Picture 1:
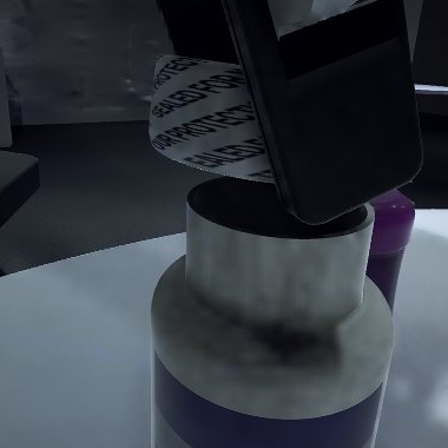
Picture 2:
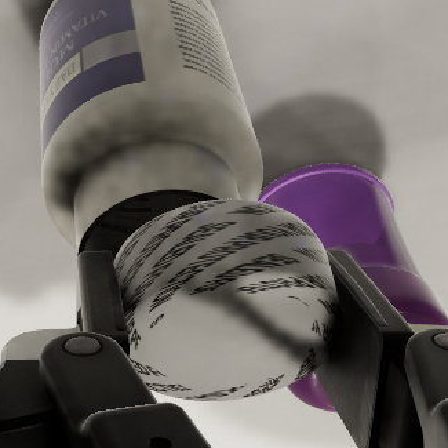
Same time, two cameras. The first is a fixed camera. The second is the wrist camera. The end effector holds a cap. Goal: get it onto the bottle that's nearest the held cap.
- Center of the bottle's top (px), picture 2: [164, 256]
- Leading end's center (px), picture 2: [215, 269]
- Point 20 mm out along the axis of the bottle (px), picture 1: [288, 88]
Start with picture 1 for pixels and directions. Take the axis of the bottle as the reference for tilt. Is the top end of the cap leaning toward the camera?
No
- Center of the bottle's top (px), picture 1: [278, 199]
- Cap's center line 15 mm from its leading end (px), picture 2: [226, 337]
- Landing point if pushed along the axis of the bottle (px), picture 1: [248, 186]
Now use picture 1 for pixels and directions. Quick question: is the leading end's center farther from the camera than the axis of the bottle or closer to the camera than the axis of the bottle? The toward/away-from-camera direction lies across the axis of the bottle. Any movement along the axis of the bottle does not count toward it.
Farther
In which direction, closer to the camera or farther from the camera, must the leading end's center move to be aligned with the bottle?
Closer
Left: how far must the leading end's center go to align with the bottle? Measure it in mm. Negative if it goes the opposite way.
-6.0
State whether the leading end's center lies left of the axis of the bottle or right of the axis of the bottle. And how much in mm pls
Left, 6.0 mm
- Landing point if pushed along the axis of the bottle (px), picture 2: [210, 245]
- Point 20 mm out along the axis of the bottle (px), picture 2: [177, 336]
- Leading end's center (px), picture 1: [250, 154]
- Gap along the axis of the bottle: 6.5 mm
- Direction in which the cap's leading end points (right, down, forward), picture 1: [-0.15, 0.95, 0.26]
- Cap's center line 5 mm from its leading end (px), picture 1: [254, 129]
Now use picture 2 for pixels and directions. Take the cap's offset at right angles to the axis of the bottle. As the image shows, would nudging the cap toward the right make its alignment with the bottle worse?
Yes
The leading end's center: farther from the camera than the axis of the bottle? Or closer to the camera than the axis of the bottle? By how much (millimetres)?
Closer, 0.6 mm
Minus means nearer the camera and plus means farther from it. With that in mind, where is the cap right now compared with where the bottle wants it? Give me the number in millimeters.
-0.6 mm
